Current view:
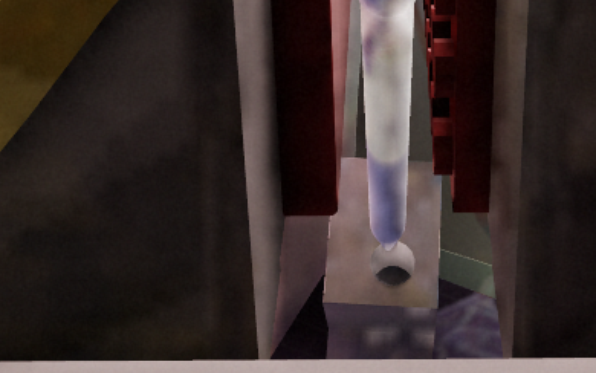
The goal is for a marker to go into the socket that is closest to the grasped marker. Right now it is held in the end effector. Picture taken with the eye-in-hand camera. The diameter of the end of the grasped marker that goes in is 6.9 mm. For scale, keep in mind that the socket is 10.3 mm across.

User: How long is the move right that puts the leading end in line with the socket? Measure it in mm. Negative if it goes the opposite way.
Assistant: 0.8
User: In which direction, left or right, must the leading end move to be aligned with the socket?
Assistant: Right
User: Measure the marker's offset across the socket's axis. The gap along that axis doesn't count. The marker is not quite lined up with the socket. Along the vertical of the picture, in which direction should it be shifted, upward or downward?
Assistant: Upward
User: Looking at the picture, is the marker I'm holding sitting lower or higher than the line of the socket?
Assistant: lower
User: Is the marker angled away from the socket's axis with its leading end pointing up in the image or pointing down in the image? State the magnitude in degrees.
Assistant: 1° down
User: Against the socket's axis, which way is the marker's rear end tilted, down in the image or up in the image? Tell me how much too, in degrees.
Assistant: 1° up
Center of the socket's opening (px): (392,263)
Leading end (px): (387,246)
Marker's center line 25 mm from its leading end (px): (387,207)
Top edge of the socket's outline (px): (392,240)
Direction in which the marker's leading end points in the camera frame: [0.00, 0.54, 0.84]
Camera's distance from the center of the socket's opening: 27.8 cm
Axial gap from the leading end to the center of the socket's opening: 30.7 mm
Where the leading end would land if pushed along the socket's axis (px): (389,284)
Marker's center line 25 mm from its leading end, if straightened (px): (386,209)
